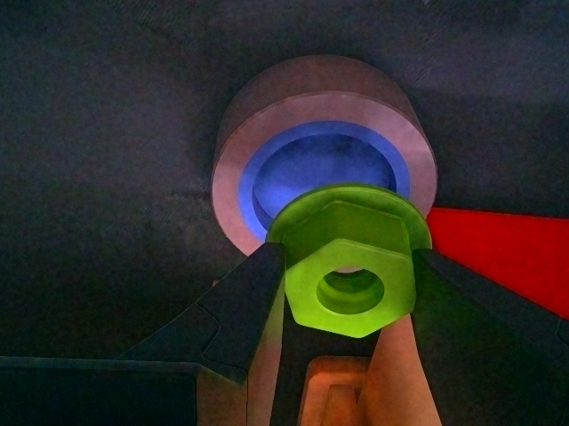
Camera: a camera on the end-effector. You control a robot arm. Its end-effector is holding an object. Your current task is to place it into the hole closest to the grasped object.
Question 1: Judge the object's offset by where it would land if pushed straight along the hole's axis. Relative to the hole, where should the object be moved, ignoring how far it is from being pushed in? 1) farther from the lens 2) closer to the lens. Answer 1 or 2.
1

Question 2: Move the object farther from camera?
Yes

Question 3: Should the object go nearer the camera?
No

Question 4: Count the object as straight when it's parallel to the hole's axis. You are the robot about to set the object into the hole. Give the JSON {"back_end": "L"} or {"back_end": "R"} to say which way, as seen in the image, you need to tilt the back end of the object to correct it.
{"back_end": "R"}

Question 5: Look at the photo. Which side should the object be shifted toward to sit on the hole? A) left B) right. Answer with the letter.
A

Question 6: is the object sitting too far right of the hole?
yes
